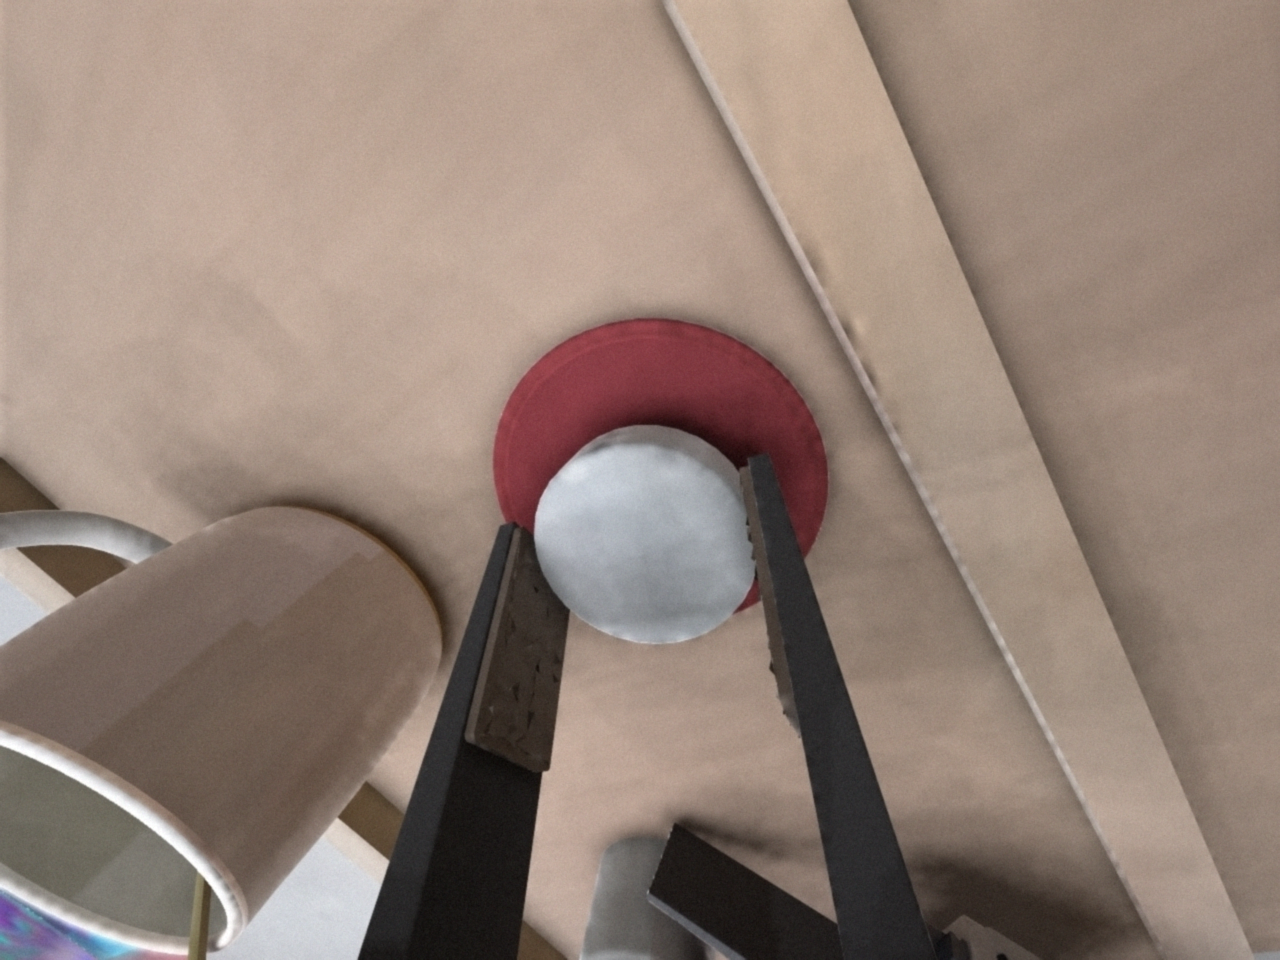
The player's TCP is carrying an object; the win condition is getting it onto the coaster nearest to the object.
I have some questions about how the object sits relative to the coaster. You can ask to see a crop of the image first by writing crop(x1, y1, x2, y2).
crop(360, 220, 960, 820)
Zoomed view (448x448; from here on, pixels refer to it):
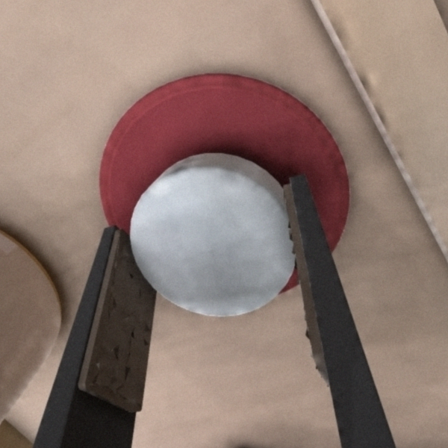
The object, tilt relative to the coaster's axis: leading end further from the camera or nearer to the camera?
further
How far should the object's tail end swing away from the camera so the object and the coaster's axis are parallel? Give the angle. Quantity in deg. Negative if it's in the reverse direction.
3
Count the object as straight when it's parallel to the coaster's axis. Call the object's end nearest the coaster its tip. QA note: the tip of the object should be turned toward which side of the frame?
Left
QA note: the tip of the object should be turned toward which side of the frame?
Left
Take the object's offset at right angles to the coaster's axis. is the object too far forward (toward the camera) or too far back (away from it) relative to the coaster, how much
too far back, 1.3 mm
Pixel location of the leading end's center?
(218, 225)
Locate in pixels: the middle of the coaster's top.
(217, 204)
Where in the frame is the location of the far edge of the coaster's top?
(190, 297)
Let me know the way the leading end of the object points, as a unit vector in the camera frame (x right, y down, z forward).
[0.19, -0.36, 0.91]
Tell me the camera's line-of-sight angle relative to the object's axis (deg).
28
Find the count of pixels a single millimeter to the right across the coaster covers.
2.8
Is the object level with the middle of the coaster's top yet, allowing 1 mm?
no
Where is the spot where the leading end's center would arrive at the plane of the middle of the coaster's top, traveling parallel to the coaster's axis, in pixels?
(222, 209)
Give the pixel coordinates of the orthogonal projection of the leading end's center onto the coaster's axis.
(212, 220)
